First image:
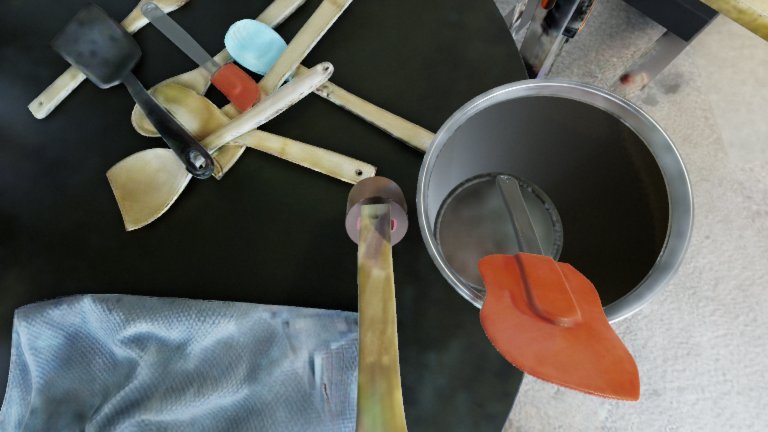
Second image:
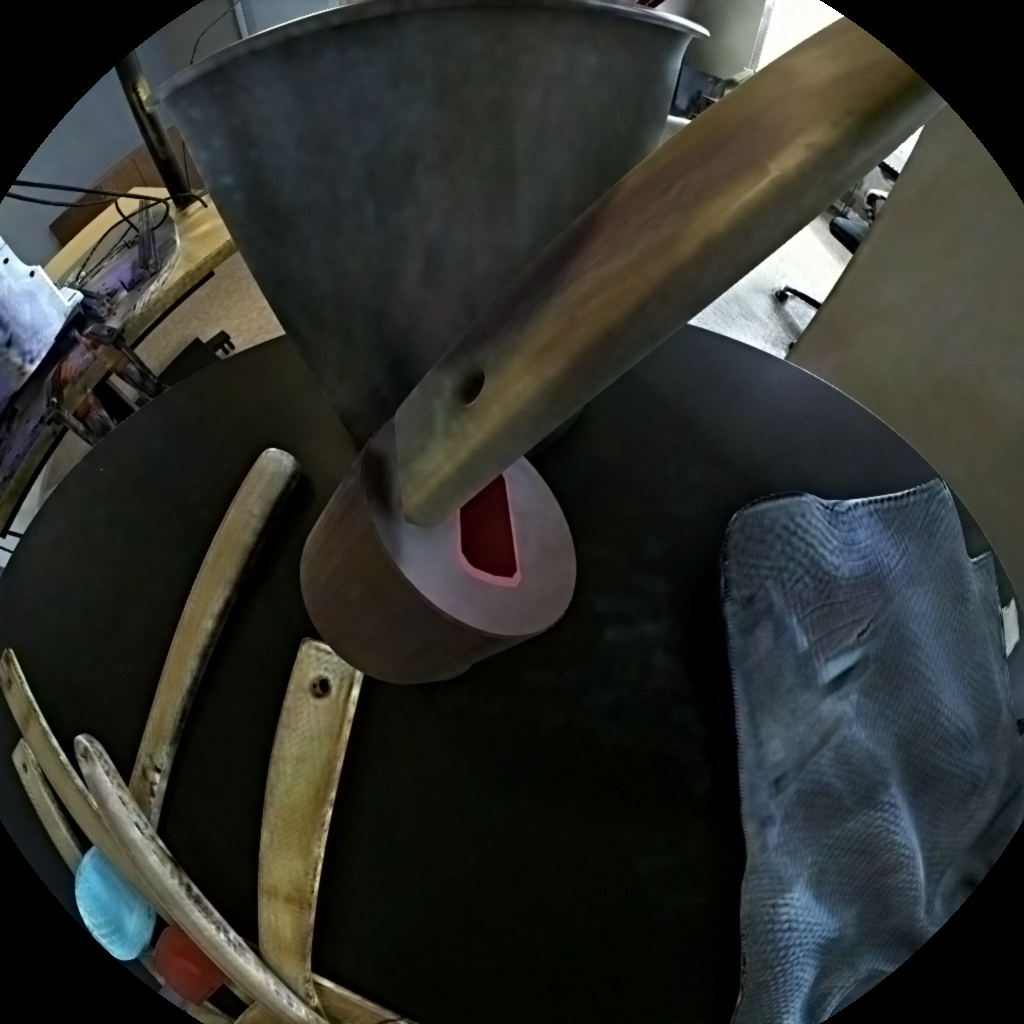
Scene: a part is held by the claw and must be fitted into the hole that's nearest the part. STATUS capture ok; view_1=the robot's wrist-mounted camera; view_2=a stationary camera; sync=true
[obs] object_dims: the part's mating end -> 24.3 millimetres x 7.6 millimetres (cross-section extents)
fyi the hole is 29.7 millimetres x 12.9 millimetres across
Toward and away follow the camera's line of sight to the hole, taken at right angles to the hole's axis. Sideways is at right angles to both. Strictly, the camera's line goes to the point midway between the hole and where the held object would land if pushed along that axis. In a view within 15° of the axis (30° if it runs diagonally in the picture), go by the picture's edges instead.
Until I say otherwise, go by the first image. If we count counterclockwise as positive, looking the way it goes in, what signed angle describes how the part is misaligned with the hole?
10°
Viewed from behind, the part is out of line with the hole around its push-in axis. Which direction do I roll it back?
Clockwise
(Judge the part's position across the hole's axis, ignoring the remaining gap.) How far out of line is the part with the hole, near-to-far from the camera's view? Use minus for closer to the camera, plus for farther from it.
-20 mm
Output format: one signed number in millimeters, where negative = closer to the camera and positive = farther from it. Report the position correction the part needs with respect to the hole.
20
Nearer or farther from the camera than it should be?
nearer
